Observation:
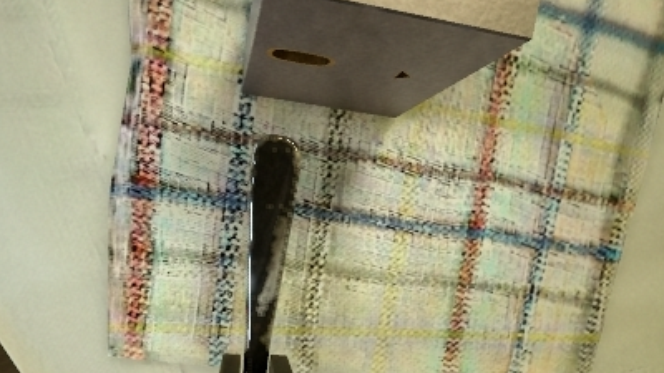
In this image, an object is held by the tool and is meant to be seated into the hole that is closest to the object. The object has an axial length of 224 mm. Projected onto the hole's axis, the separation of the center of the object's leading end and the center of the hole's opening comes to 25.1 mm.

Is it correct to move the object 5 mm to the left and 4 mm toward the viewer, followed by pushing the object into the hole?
Not yet. That move goes the wrong way. Shift the object 5 mm to the right and 4 mm toward the viewer. Then push it straight in.
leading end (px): [278, 135]
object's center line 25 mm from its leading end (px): [272, 203]
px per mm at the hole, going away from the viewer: 1.6
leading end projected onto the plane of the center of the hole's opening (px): [286, 62]
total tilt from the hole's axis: 1.1 degrees
